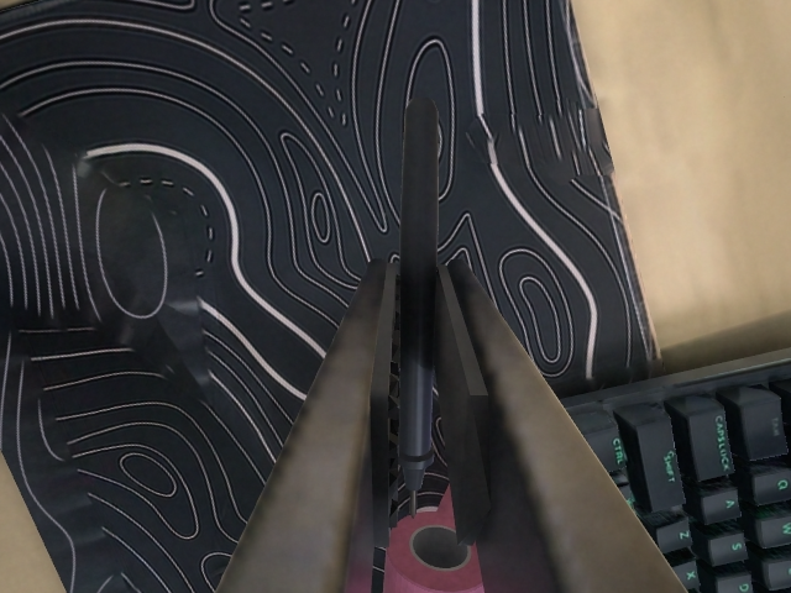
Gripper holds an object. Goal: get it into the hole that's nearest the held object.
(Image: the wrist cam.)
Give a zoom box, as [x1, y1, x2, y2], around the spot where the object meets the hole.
[250, 300, 510, 560]
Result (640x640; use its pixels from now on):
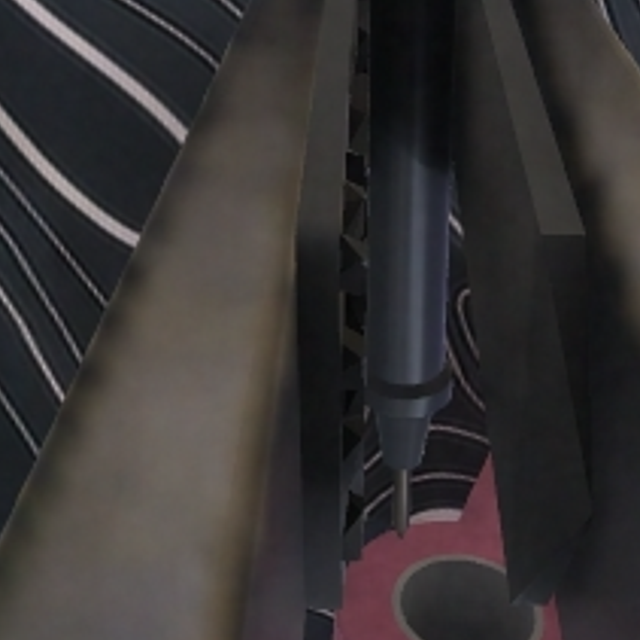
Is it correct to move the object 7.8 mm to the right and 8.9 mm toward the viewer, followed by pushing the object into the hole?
Not yet. That move goes the wrong way. Swing the object's rear end 3° to the right and 6° away from the viewer, pivoting on its leading end. Shift the object 7.8 mm to the right and 8.9 mm away from the viewer. Then guide it straight in.
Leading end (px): (400, 540)
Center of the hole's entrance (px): (467, 607)
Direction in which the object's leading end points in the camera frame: [-0.01, 0.98, 0.21]
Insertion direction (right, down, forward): [-0.07, 0.99, 0.12]
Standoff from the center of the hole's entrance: 13.3 mm
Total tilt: 6°
